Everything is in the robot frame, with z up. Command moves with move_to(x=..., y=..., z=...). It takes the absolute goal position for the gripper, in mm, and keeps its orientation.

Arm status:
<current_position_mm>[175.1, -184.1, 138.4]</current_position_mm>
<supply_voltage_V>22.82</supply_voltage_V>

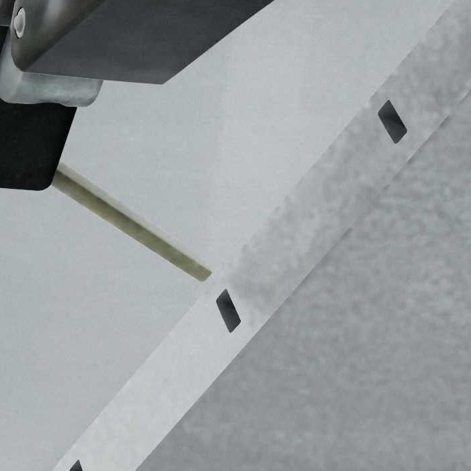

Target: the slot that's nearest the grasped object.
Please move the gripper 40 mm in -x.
move_to(x=135.1, y=-184.1, z=138.4)
